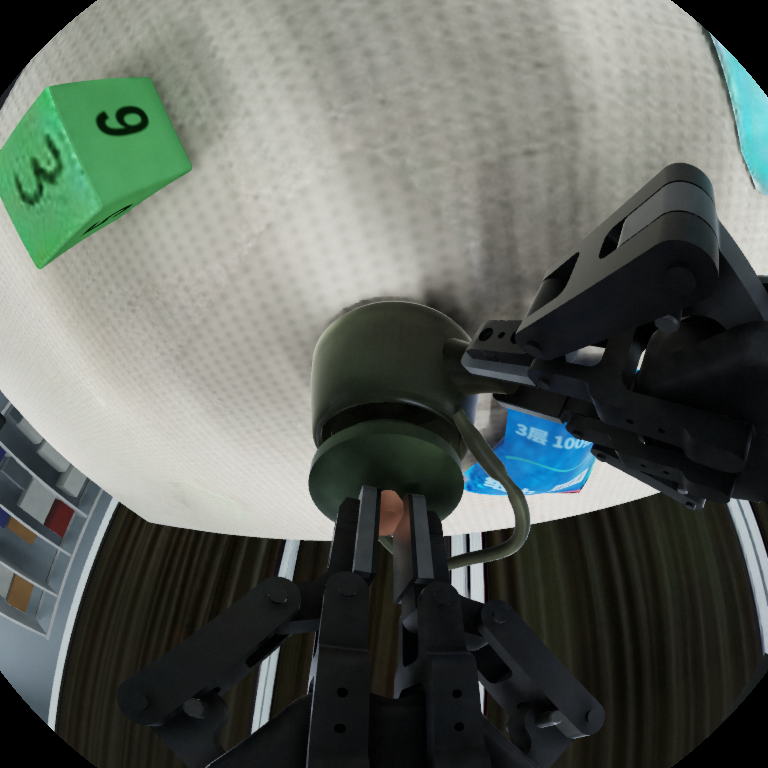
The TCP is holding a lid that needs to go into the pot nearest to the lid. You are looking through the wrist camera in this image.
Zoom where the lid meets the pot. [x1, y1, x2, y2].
[210, 330, 500, 620]
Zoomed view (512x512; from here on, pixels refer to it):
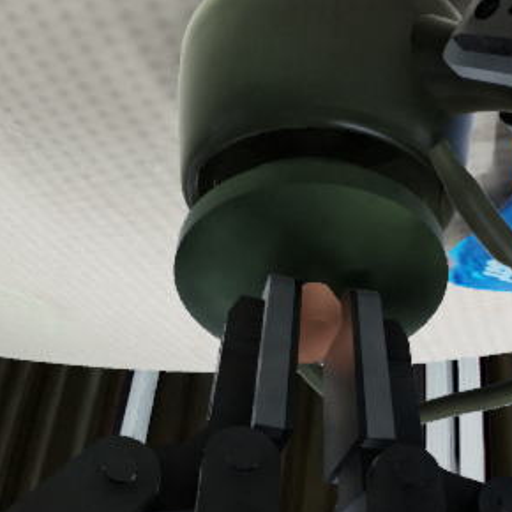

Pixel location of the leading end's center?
(311, 245)

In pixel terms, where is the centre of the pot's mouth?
(318, 213)

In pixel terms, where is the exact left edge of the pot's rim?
(193, 202)

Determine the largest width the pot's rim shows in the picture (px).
252 px

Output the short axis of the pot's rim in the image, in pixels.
145 px

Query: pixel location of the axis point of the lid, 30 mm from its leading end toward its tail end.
(309, 340)

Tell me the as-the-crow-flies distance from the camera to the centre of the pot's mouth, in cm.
16.1 cm

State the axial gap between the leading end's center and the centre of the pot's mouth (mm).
13 mm

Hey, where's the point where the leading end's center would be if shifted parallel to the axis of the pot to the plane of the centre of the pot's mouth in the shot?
(314, 204)

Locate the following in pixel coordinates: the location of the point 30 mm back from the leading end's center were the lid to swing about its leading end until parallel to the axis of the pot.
(302, 354)

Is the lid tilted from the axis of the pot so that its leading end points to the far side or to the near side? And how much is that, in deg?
far side, 13.8°

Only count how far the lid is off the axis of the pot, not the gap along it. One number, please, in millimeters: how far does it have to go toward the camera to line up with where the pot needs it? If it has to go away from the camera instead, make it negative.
-4 mm

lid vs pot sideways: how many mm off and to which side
1 mm, left

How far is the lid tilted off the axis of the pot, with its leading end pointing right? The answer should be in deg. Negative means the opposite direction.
-2.5

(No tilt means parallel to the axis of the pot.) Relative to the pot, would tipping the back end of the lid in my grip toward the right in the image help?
No
